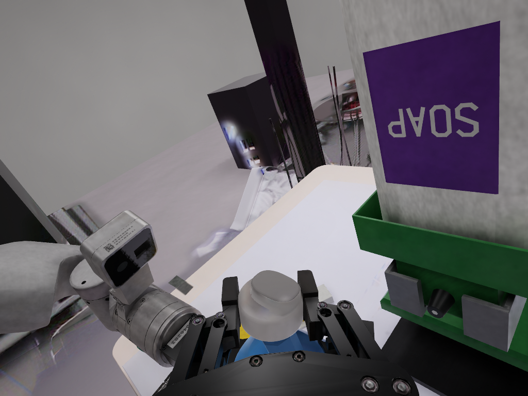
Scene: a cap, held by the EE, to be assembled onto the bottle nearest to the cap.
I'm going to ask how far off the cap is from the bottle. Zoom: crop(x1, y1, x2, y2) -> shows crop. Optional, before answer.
crop(210, 260, 330, 380)
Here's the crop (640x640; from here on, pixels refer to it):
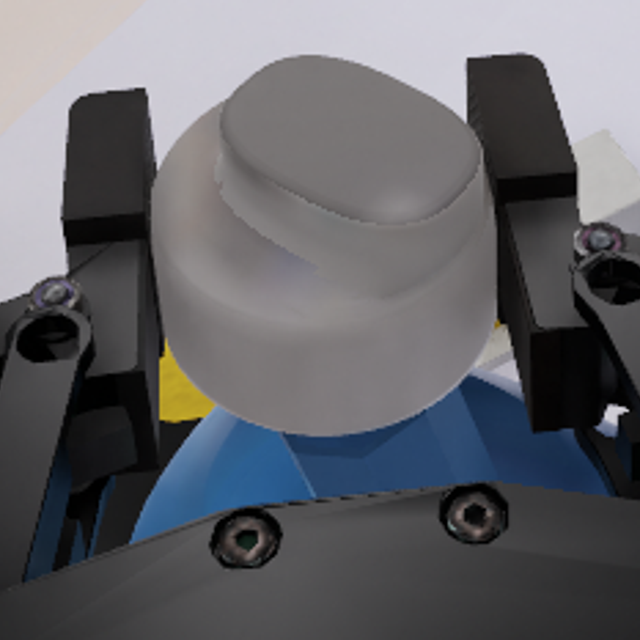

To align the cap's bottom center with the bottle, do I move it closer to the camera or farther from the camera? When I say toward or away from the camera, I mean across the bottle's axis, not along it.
Closer
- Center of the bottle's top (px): x=351, y=376
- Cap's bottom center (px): x=328, y=291
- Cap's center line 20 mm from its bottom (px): x=316, y=141
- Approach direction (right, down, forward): [0.33, 0.83, 0.45]
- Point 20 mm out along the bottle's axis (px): x=284, y=236
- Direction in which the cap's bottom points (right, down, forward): [0.07, 0.88, 0.47]
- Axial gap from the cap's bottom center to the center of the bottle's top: 5.1 mm
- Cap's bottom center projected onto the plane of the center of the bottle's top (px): x=344, y=324
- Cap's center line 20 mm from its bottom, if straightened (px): x=261, y=150
